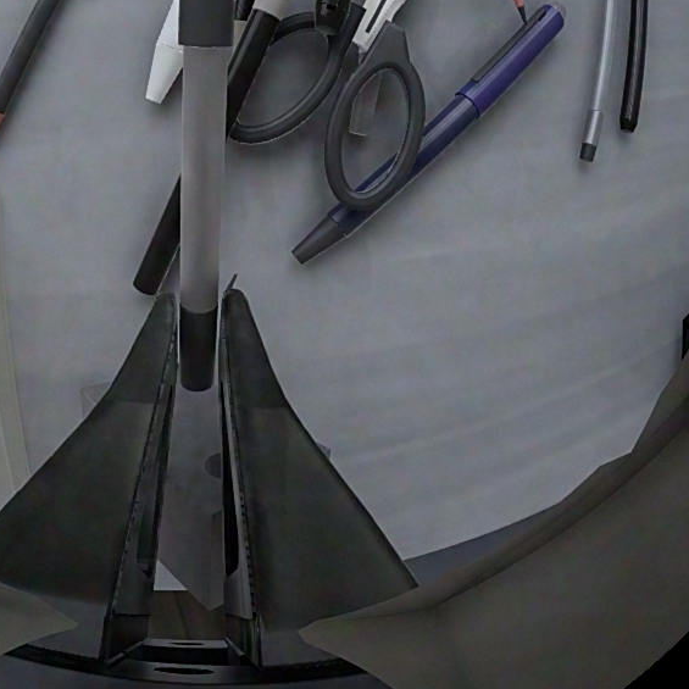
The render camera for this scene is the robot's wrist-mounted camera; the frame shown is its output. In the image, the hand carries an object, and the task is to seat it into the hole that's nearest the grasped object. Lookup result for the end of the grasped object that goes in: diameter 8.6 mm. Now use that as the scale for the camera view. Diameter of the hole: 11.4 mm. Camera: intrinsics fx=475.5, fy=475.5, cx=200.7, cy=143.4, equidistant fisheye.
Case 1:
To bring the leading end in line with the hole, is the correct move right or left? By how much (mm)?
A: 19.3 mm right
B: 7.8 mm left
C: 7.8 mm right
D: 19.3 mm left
C
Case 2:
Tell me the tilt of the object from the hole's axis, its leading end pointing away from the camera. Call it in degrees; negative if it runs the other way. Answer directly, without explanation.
14
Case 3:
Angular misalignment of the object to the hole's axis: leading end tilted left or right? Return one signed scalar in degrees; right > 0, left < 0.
-2
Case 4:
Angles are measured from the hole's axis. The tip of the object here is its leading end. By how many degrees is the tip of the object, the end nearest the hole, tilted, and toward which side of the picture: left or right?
2° to the left
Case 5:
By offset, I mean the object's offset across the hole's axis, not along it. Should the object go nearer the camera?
Yes
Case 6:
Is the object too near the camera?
No
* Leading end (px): (196, 380)
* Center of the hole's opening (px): (227, 465)
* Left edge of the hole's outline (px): (204, 465)
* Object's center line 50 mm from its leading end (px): (202, 189)
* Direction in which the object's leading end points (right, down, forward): [-0.02, 0.97, 0.25]
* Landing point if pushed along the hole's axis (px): (196, 446)
